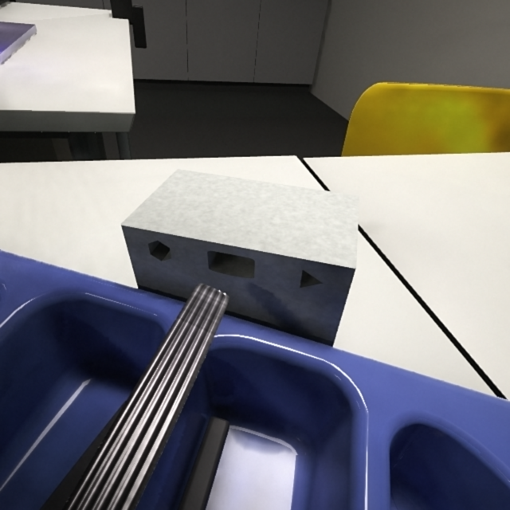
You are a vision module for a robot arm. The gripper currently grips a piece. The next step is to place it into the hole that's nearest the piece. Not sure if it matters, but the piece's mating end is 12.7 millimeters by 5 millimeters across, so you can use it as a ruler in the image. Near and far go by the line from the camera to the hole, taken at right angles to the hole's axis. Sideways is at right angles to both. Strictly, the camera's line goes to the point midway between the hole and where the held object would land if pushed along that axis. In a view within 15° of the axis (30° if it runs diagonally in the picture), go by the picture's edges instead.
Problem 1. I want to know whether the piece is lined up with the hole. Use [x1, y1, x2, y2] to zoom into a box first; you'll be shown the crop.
[90, 220, 320, 450]
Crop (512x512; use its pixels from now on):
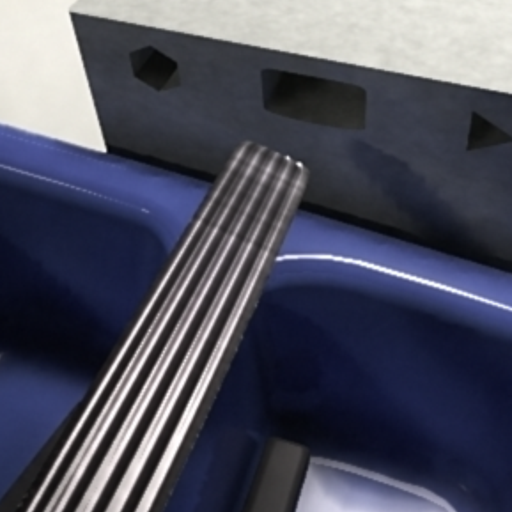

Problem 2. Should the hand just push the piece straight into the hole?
No. Turn the piece 19° anticlockwise, as seen from its back end. Then slide it straight in.
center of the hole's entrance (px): (313, 100)
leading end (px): (274, 161)
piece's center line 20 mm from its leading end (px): (217, 270)
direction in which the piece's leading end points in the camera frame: [0.28, -0.61, 0.74]
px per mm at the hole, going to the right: 6.0
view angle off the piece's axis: 51°
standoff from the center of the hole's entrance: 16.8 mm
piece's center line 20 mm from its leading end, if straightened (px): (220, 269)
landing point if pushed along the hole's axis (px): (309, 91)
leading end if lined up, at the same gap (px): (278, 171)
